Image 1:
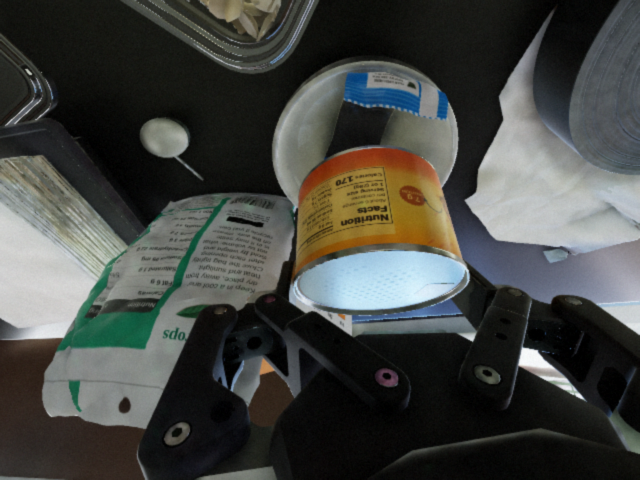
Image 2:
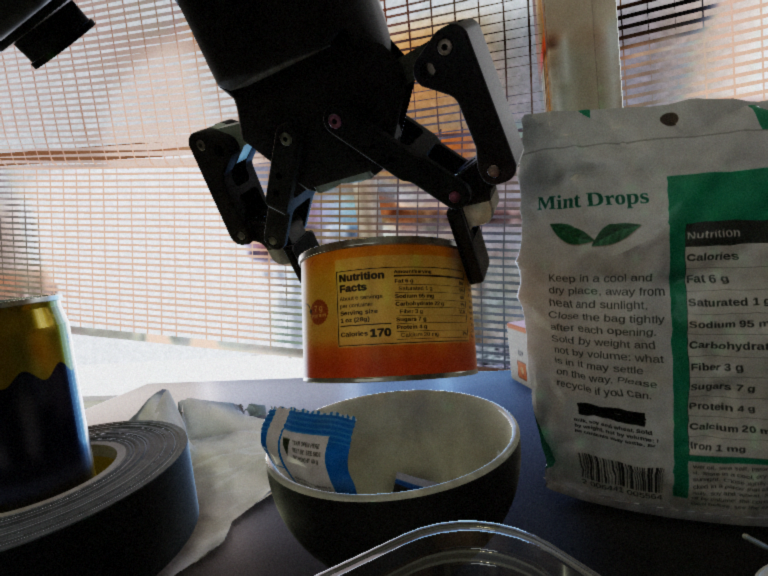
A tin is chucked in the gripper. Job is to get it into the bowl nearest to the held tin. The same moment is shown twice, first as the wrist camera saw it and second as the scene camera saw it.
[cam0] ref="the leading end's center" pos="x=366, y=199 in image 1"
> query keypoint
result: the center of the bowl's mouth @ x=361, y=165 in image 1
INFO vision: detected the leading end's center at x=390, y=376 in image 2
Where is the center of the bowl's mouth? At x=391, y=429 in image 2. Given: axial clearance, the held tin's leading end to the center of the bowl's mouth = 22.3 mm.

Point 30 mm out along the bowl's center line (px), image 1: x=364, y=192
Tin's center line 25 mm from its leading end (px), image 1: x=370, y=233
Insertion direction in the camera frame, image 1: [0.05, -0.71, 0.70]
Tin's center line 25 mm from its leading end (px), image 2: x=387, y=325
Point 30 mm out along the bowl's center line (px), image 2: x=384, y=367
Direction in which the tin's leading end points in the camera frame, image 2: [0.05, 0.99, -0.14]
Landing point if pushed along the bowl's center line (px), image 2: x=395, y=420
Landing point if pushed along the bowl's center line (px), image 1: x=364, y=178
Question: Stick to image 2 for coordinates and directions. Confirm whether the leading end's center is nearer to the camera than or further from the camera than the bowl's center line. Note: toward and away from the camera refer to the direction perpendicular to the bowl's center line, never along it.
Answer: Further
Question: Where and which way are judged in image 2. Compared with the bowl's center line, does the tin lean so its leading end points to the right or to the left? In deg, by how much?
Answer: 4° left
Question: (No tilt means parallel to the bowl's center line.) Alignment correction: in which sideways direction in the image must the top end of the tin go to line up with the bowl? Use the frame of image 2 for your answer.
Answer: Left
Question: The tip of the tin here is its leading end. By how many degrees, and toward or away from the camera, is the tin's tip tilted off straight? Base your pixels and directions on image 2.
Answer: 13 degrees, toward the camera.
